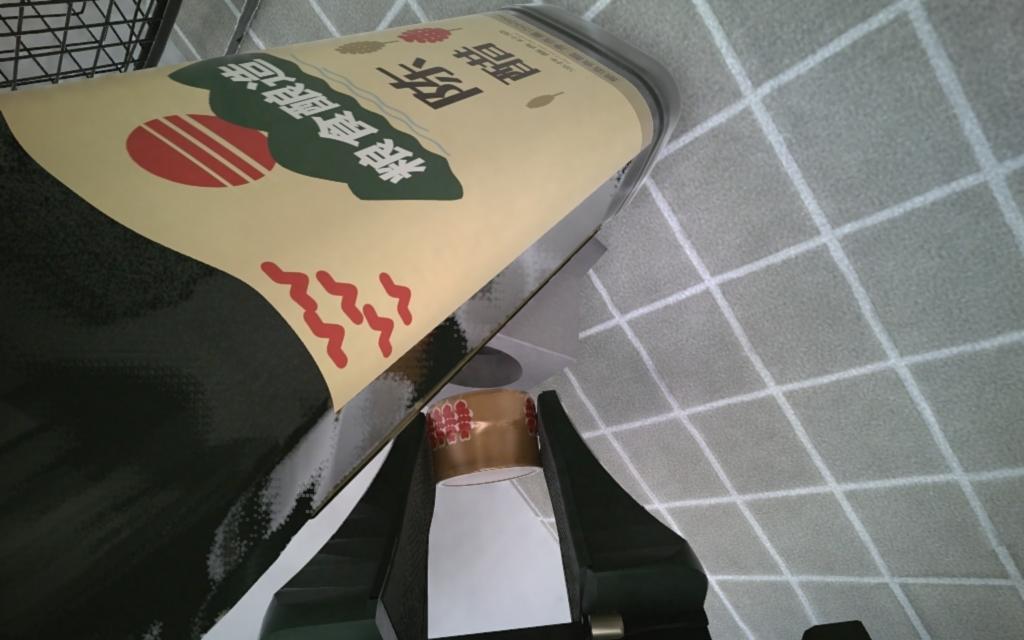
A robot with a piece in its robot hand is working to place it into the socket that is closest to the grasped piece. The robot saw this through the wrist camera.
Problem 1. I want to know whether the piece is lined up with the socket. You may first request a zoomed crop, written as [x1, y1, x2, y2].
[370, 220, 640, 490]
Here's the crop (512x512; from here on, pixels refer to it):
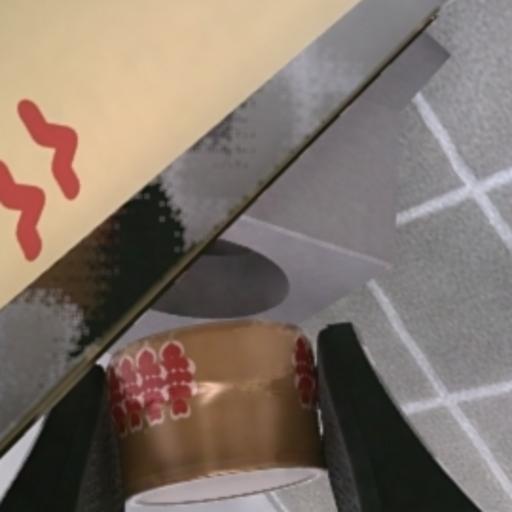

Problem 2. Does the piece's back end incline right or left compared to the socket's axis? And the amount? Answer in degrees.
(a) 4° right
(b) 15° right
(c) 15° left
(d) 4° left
b

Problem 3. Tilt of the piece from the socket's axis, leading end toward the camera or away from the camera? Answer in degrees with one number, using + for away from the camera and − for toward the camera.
-5

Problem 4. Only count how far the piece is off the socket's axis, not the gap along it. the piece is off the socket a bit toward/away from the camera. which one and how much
toward, 5.3 mm
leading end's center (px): (208, 349)
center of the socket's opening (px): (189, 278)
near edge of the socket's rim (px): (194, 233)
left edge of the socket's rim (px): (89, 265)
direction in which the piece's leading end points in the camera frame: [-0.15, -0.91, 0.39]
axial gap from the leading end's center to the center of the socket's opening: 14.5 mm
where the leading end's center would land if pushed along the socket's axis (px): (219, 269)
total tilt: 16°
